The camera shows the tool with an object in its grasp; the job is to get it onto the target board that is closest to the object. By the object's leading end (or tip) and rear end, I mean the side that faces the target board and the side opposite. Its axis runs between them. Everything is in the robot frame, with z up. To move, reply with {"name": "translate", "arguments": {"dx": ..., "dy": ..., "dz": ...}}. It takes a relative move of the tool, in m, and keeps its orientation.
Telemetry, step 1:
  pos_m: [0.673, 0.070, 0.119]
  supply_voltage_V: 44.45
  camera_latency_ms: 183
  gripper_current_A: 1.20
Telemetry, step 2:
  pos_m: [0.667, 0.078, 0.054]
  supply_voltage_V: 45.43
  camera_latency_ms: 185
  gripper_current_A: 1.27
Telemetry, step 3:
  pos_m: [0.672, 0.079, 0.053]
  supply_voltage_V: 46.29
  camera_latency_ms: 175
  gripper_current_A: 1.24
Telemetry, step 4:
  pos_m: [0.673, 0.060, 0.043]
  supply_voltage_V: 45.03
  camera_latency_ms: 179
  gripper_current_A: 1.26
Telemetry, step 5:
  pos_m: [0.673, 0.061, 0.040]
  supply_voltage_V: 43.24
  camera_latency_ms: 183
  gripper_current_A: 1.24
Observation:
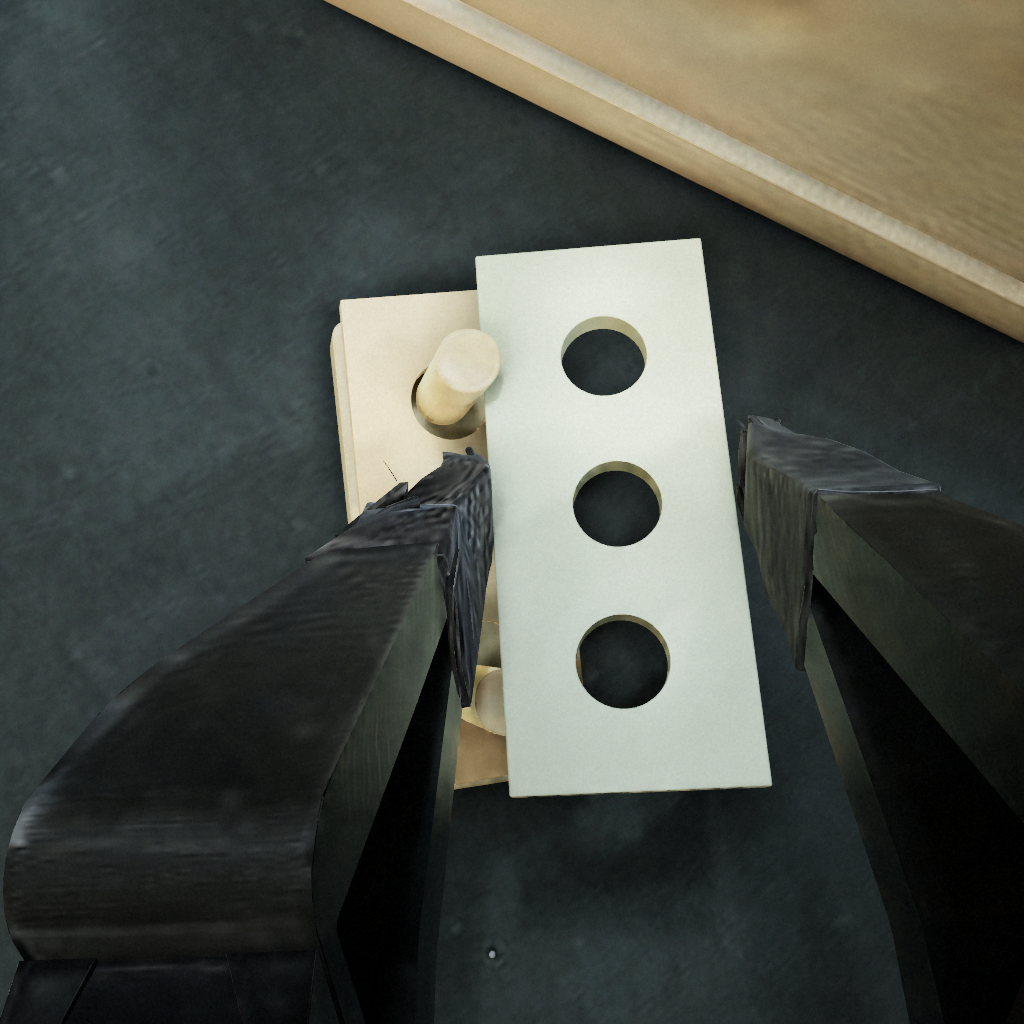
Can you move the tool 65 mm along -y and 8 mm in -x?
{"name": "translate", "arguments": {"dx": -0.008, "dy": -0.065, "dz": 0.000}}
